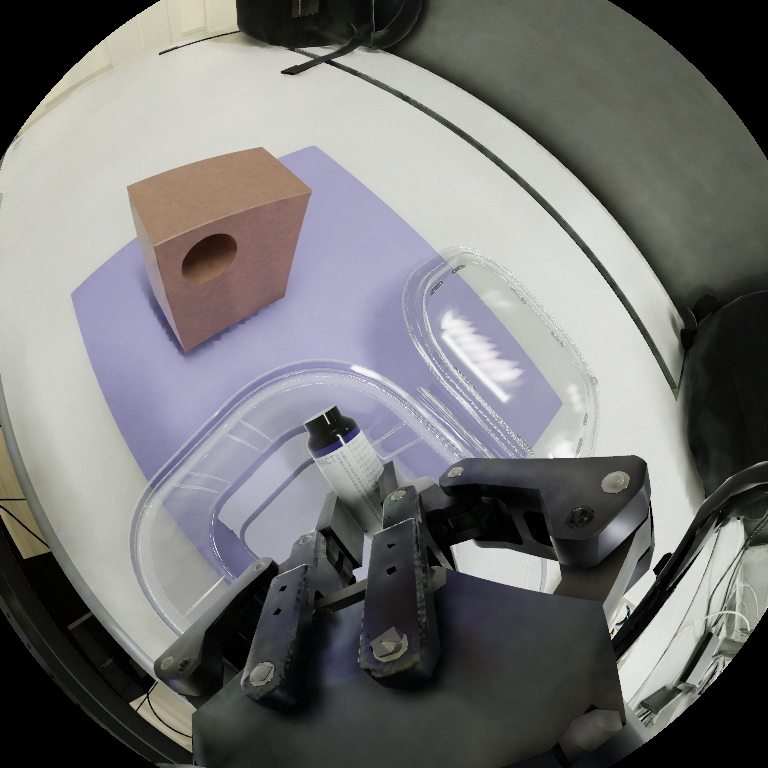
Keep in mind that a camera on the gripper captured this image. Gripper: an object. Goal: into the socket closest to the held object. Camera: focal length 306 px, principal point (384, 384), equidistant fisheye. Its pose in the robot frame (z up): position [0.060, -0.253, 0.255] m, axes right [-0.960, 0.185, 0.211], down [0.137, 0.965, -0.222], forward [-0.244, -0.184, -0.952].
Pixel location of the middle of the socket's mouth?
(209, 259)
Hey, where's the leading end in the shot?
(319, 414)
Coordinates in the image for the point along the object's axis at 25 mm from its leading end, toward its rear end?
(349, 464)
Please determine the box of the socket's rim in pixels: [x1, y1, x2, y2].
[181, 233, 237, 283]
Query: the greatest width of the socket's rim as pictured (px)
64
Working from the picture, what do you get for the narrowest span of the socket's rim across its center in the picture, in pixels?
39
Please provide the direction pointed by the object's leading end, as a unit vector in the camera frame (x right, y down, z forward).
[-0.48, -0.87, -0.10]
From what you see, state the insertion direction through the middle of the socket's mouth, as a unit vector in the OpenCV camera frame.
[-0.64, -0.76, 0.04]
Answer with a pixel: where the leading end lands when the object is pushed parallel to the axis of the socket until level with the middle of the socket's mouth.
(221, 283)
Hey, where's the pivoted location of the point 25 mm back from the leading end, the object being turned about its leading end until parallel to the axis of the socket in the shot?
(358, 460)
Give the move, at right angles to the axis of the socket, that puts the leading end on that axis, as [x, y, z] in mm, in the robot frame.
[0.1, 0.0, 20.8]
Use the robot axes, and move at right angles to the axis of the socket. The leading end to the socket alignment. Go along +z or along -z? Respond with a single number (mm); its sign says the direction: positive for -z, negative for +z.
-20.8
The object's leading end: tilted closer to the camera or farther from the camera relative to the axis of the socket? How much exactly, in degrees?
10° closer
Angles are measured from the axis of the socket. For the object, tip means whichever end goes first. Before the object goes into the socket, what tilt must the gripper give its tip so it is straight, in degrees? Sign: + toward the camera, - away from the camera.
-10°
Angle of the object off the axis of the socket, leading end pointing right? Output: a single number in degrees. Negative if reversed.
9
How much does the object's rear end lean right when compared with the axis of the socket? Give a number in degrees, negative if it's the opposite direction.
-9
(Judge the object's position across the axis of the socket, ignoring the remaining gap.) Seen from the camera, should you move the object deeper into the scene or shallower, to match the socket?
Shallower
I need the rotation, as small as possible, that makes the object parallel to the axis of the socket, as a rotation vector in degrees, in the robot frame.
[9, 5, 8]
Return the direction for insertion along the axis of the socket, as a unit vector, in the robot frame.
[0.51, -0.86, 0.00]
